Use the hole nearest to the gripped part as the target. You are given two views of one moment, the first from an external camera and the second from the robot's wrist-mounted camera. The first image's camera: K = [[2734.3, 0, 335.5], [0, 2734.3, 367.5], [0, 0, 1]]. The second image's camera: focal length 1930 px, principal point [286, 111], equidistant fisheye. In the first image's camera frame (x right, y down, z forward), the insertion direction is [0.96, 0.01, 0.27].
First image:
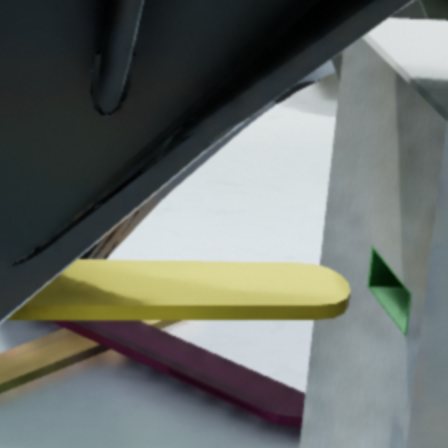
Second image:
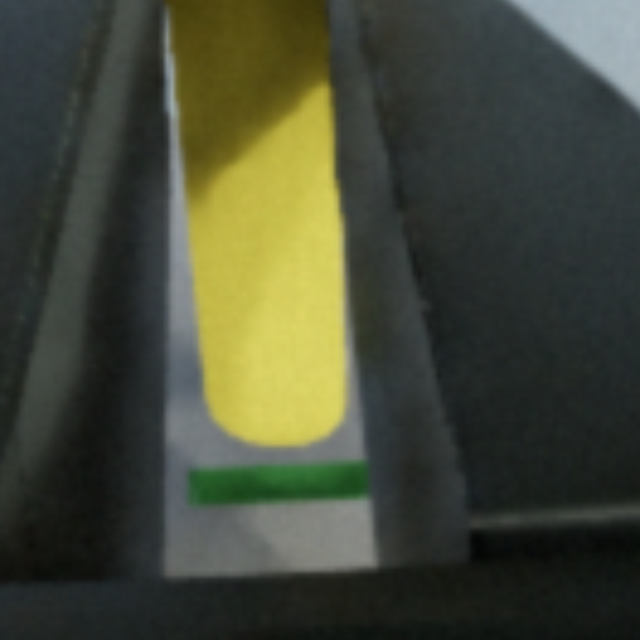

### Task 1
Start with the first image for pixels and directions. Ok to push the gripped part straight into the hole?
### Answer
Not yet. Roll the gripped part 4 degrees anticlockwise, as seen from its tail end. Then slide it straight in.
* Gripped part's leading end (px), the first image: [347, 290]
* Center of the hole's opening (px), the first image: [388, 290]
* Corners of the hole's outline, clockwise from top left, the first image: [373, 249], [409, 294], [404, 333], [369, 286]
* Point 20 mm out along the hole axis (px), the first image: [215, 287]
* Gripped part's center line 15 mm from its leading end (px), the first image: [217, 289]
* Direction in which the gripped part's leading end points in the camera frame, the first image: [0.96, 0.00, 0.29]
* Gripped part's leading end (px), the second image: [281, 439]
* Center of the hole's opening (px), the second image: [283, 483]
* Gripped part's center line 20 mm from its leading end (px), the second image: [268, 242]
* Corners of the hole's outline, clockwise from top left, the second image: [197, 470], [367, 462], [371, 496], [197, 504]
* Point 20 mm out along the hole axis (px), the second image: [275, 293]
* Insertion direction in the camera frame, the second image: [0.03, 0.88, 0.48]
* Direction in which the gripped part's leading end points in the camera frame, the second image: [0.05, 0.87, 0.48]
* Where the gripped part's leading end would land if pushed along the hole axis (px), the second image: [283, 482]
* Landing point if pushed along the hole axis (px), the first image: [388, 290]
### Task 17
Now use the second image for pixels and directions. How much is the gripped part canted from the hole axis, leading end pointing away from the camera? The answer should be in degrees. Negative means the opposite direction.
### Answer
0
